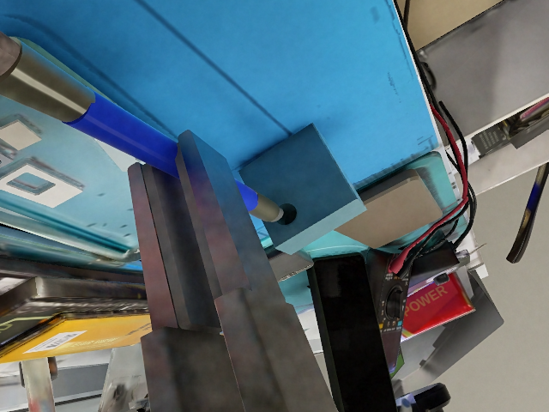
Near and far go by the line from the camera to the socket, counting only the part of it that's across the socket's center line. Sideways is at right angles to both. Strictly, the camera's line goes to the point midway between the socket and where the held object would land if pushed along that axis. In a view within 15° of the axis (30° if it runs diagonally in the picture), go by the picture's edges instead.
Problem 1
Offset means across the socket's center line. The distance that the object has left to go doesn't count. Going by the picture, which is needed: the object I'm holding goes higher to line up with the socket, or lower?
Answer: higher
